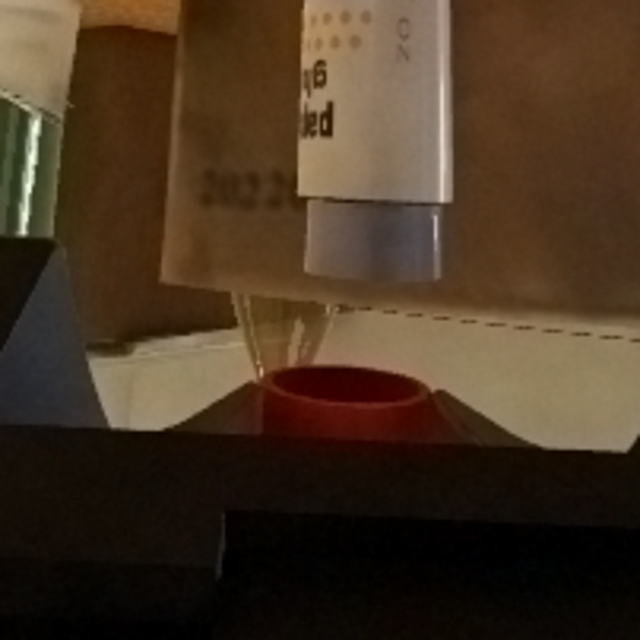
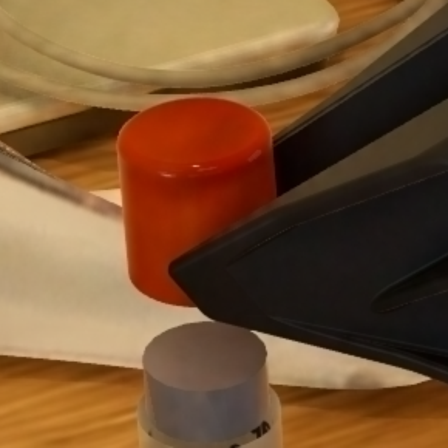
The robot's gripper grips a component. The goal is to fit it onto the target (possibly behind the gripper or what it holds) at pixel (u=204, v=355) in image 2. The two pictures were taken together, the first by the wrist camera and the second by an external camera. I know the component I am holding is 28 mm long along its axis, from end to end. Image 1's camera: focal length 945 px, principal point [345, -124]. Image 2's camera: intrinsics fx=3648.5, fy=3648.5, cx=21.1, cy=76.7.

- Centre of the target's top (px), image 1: [372, 273]
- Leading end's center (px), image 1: [346, 383]
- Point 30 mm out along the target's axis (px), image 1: [366, 488]
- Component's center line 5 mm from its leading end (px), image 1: [344, 419]
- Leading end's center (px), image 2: [205, 267]
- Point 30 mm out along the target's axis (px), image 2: [196, 209]
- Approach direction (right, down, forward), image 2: [0.07, 0.87, 0.49]
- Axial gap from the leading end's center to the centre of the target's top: 16.0 mm
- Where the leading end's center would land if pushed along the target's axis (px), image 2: [209, 344]
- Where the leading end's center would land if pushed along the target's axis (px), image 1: [350, 272]

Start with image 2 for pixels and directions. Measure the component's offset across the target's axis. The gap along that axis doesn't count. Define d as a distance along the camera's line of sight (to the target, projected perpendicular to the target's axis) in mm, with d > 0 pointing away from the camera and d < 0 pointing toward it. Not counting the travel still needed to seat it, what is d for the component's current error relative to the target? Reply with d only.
3.5

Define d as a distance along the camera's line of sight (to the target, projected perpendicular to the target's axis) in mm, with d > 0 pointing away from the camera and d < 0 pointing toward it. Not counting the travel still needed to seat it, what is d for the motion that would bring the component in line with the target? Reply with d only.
-3.5

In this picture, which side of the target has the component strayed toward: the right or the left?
It has strayed toward the right.

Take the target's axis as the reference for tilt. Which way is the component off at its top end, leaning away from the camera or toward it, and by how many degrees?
Away from the camera, 1.5°

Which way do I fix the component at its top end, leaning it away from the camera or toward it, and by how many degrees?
Toward the camera, 1.5°
